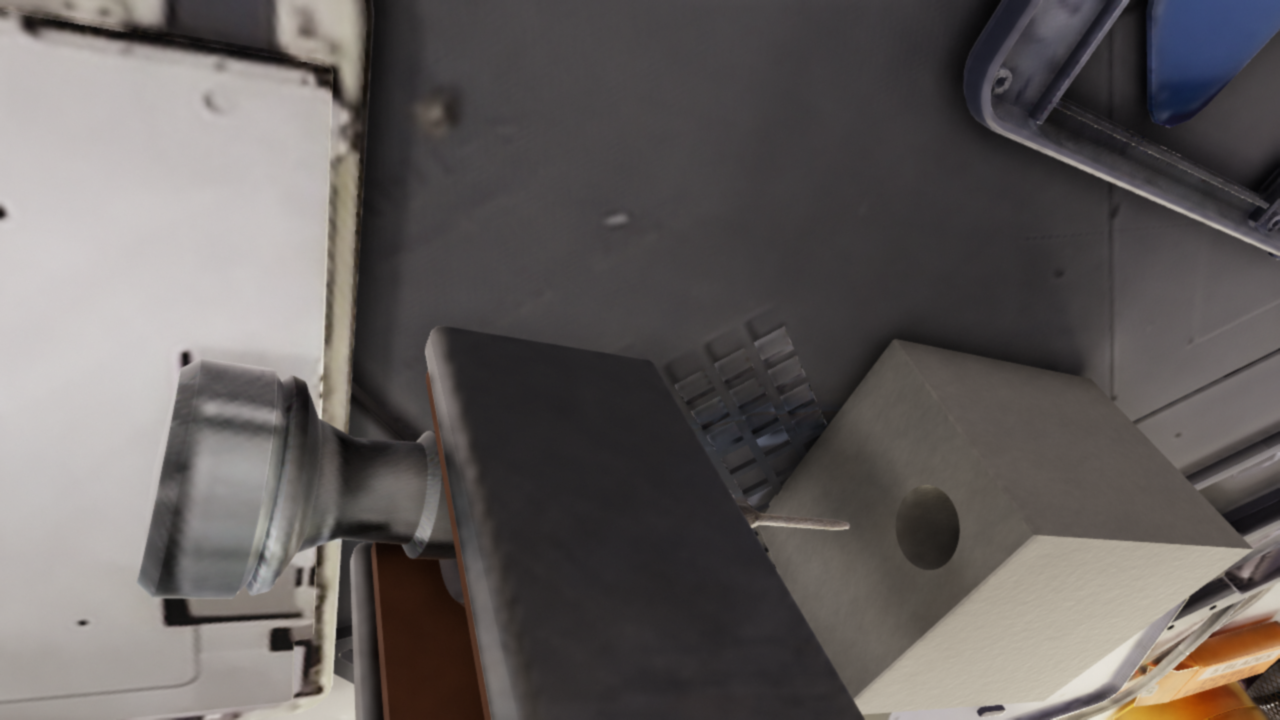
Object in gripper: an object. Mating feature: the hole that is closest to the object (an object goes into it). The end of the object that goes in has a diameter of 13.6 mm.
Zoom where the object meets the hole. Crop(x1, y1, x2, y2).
crop(640, 240, 1120, 720)
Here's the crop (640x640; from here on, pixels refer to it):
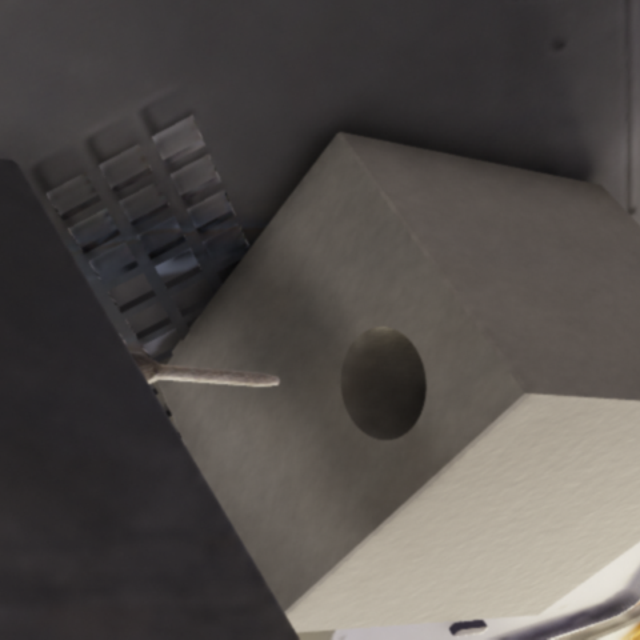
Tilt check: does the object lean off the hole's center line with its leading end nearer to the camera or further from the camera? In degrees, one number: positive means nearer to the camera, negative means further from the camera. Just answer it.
-6
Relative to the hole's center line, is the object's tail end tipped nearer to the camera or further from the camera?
nearer
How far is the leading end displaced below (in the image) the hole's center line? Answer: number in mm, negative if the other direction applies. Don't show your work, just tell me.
0.6
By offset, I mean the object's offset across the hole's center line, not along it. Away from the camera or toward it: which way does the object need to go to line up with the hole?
away
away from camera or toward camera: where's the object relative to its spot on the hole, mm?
toward camera, 4.7 mm
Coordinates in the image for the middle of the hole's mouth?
x=381, y=382
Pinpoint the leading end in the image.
x=278, y=381
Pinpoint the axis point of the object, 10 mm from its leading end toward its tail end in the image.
x=214, y=376
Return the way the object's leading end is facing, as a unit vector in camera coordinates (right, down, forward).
[0.84, 0.17, 0.51]
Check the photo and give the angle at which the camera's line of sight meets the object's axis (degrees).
43
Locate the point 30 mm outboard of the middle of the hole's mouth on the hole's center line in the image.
x=193, y=370
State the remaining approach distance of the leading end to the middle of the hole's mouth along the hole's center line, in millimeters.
21.4 mm
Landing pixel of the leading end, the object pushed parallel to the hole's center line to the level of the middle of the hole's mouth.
x=410, y=389
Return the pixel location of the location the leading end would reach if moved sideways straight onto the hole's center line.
x=251, y=374
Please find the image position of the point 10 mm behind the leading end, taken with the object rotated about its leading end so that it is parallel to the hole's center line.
x=209, y=376
